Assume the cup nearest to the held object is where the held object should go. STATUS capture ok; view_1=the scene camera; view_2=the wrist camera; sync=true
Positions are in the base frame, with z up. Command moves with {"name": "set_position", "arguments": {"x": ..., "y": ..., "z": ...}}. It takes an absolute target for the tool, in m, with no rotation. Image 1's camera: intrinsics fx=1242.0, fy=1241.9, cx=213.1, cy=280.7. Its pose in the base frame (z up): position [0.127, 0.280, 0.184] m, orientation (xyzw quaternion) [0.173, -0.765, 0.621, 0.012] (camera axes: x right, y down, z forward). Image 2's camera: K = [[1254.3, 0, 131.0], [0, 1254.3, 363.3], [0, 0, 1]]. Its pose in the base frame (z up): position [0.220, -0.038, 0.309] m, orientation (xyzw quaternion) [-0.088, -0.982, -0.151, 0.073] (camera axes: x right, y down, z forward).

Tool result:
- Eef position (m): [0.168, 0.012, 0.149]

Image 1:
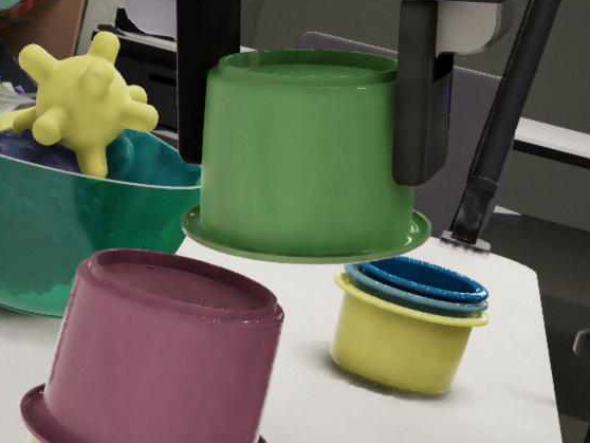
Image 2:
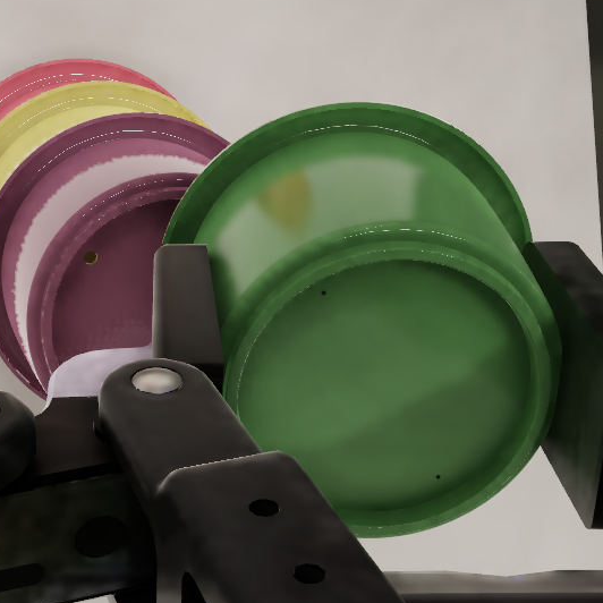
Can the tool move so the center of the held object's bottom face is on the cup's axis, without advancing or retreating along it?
{"name": "set_position", "arguments": {"x": 0.191, "y": 0.018, "z": 0.149}}
